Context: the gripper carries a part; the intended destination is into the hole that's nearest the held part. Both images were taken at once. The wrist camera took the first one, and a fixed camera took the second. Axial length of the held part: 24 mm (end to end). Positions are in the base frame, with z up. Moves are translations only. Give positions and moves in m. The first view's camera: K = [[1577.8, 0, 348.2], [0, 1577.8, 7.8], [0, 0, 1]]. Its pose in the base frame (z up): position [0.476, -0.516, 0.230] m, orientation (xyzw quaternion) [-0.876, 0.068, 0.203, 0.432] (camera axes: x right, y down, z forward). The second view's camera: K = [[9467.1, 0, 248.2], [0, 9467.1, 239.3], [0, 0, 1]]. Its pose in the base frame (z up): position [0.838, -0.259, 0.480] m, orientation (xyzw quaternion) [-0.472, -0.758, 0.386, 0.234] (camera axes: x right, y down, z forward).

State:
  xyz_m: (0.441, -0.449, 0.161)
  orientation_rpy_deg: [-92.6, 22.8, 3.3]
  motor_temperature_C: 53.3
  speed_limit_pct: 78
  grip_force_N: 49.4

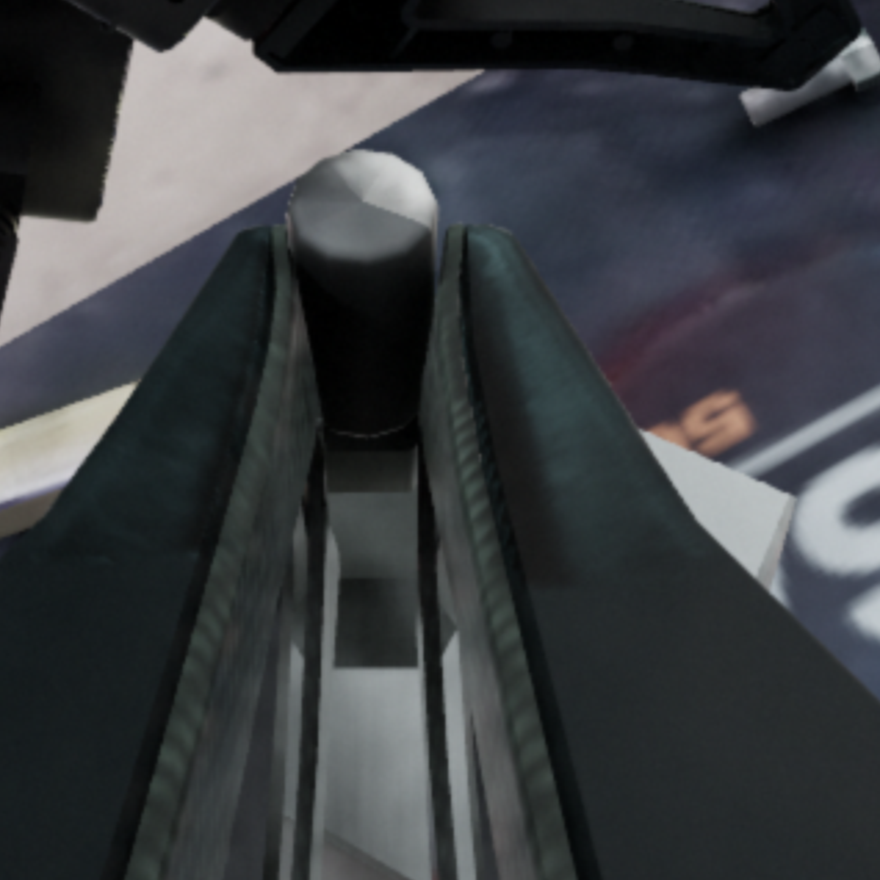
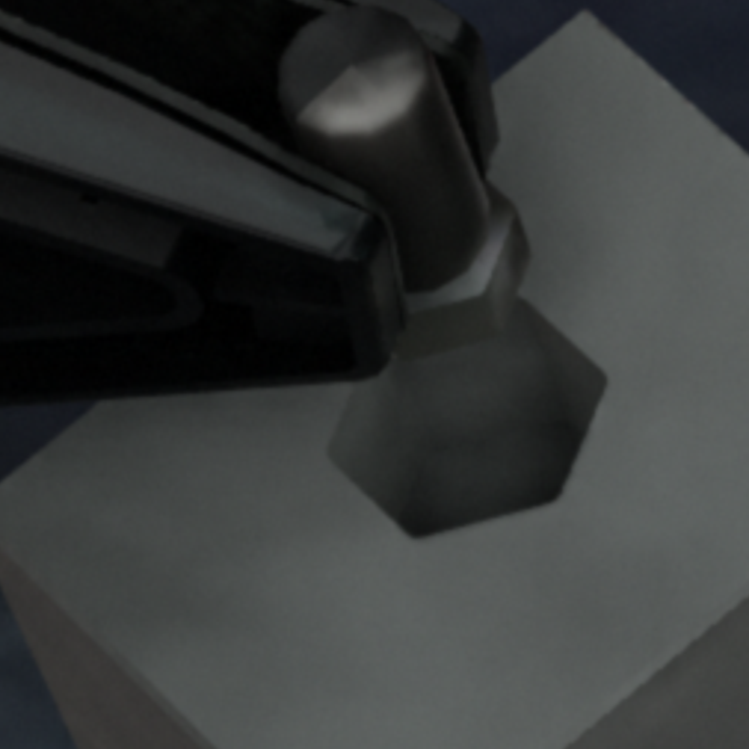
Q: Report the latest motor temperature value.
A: 53.3 C
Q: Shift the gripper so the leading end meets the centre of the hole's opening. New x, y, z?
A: (0.435, -0.450, 0.147)
